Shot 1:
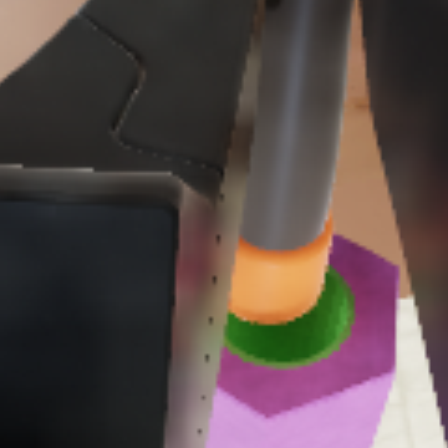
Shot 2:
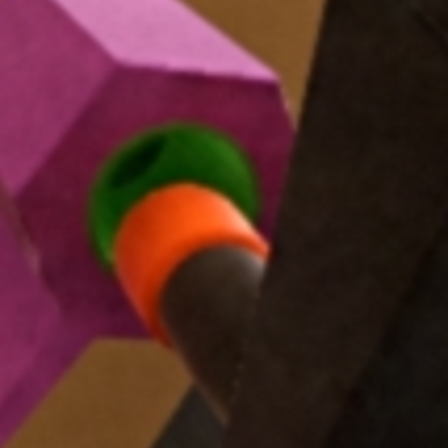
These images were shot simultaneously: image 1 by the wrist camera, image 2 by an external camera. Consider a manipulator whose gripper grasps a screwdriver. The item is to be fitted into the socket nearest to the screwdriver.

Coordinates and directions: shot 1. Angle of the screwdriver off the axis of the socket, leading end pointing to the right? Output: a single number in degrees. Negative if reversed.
0
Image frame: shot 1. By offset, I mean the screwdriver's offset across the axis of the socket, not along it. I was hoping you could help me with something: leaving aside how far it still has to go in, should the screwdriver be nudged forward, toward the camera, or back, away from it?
forward
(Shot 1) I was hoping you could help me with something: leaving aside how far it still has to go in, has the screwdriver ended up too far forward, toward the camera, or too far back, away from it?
back
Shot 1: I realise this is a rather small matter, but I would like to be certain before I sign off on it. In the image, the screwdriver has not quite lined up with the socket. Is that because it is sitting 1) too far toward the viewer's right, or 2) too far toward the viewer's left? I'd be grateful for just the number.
2
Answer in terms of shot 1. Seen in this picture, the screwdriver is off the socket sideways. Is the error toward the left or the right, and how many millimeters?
Toward the left, 2 mm
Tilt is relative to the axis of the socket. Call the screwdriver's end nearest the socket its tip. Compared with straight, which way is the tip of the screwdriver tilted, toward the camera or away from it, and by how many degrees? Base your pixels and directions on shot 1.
Toward the camera, 2°
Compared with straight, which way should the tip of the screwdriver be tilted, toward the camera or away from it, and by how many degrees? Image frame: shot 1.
Away from the camera, 2°
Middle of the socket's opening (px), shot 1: (281, 307)
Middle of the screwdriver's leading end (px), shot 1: (266, 287)
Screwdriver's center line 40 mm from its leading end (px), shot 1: (304, 12)
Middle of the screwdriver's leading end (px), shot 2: (175, 243)
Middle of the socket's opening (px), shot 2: (175, 210)
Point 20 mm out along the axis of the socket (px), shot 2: (251, 298)
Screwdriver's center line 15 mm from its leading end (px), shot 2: (226, 313)
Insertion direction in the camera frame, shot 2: [-0.24, -0.38, 0.90]
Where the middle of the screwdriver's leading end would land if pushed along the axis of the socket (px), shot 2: (173, 241)
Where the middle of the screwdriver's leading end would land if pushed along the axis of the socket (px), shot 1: (266, 289)
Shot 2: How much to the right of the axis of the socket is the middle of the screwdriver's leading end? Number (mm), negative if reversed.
0
